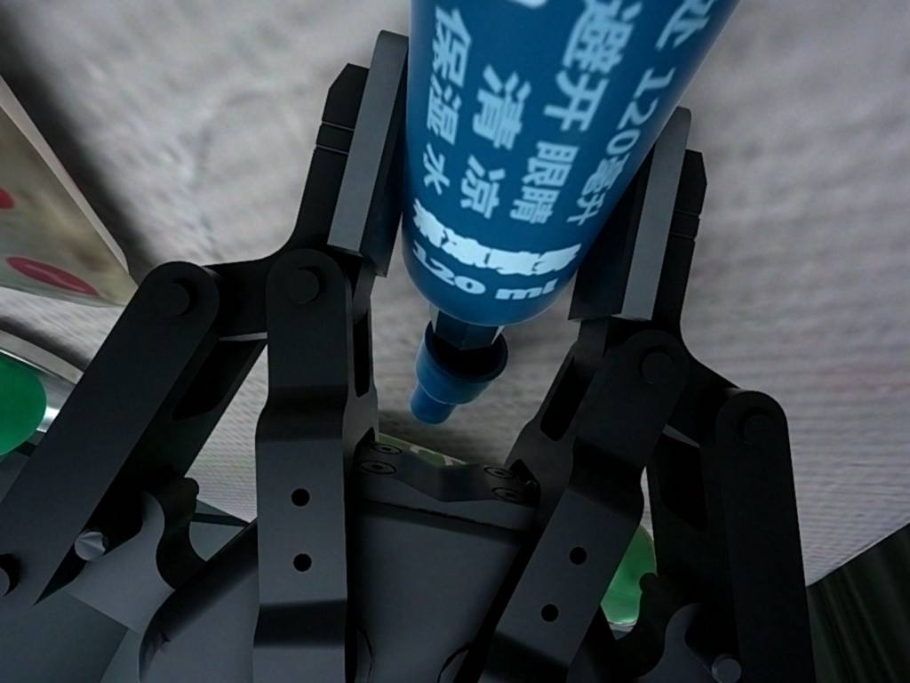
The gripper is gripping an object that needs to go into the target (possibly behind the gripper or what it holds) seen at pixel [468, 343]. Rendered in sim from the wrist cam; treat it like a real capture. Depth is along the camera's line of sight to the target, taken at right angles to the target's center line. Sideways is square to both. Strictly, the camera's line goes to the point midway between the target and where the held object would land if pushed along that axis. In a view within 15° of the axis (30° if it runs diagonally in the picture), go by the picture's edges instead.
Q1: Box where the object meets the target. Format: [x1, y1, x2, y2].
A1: [250, 150, 660, 560]
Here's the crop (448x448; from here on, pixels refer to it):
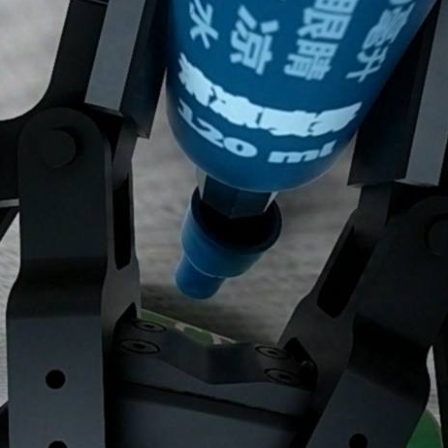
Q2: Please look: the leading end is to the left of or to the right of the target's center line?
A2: Left
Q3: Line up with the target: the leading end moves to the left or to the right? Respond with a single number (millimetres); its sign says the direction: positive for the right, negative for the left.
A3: 4.2
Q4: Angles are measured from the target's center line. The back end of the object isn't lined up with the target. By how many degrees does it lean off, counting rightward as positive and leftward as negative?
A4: -7°
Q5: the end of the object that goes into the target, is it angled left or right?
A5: right
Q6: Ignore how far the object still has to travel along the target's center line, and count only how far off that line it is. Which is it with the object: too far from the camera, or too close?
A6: Too close to the camera, 2.4 mm.
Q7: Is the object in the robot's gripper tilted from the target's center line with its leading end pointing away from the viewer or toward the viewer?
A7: Away
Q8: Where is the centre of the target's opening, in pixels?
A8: [238, 210]
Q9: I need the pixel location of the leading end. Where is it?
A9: [236, 182]
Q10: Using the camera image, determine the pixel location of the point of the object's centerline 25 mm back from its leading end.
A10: [256, 118]
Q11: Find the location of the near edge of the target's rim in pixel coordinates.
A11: [221, 240]
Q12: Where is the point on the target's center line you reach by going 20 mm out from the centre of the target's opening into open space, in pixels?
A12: [264, 167]
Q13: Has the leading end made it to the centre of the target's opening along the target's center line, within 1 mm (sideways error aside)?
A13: No
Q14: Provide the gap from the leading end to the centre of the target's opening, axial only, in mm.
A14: 12.6
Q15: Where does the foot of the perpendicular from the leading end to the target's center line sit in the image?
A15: [254, 184]
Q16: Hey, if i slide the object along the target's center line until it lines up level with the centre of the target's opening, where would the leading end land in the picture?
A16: [222, 209]
